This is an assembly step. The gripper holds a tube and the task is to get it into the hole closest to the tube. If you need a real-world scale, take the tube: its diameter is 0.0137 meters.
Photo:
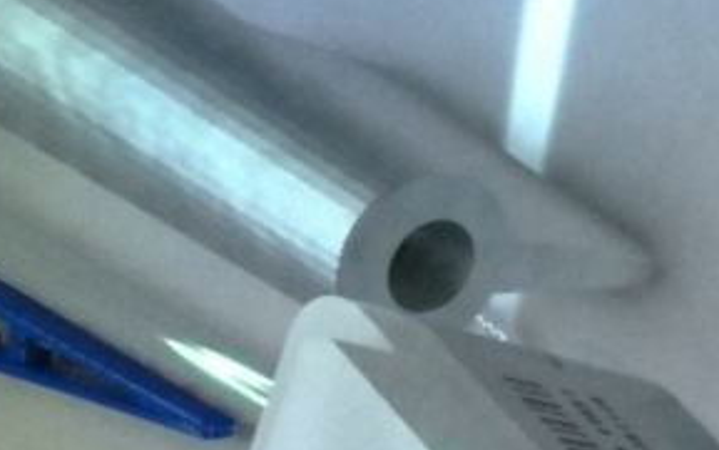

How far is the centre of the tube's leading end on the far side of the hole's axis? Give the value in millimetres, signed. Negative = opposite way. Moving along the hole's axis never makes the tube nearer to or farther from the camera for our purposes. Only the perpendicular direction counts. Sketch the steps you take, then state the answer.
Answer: Leading end at (567, 368), hole at (433, 267)
Gap along the axis ≈ 20.4 mm
Pushed straight in, it lands at (433, 284)
Its miss has a component of 9.8 px further from the camera
Scale that way ≈ 4.77 px/mm
Offset = 9.8 / 4.77 = 2.1 mm
Answer: 2.1

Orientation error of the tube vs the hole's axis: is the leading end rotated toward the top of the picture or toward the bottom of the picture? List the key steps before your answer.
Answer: Leading end at (567, 368)
10 mm back along its center line: (627, 409)
If it were straight, that would be at (628, 407)
The difference has a component of 3.4 px toward the bottom of the picture
At about 5.88 px/mm, that's 3.4 / 5.88 = 0.6 mm
Its rear end leans asin(0.6 / 10) = 3° that way, so its leading end points toward the top of the picture
Answer: Up

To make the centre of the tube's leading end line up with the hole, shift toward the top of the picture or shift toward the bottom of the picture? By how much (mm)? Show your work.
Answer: Leading end at (567, 368), hole at (433, 267)
Gap along the axis ≈ 20.4 mm
Pushed straight in, it lands at (433, 284)
Its miss has a component of 14.5 px toward the bottom of the picture
Scale that way ≈ 6.4 px/mm
Offset = 14.5 / 6.4 = 2.3 mm
Answer: Up, 2.3 mm
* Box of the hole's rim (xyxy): [387, 219, 474, 313]
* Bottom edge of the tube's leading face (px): (541, 401)
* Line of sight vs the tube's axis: 67°
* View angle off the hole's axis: 60°
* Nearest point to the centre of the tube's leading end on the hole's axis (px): (569, 353)
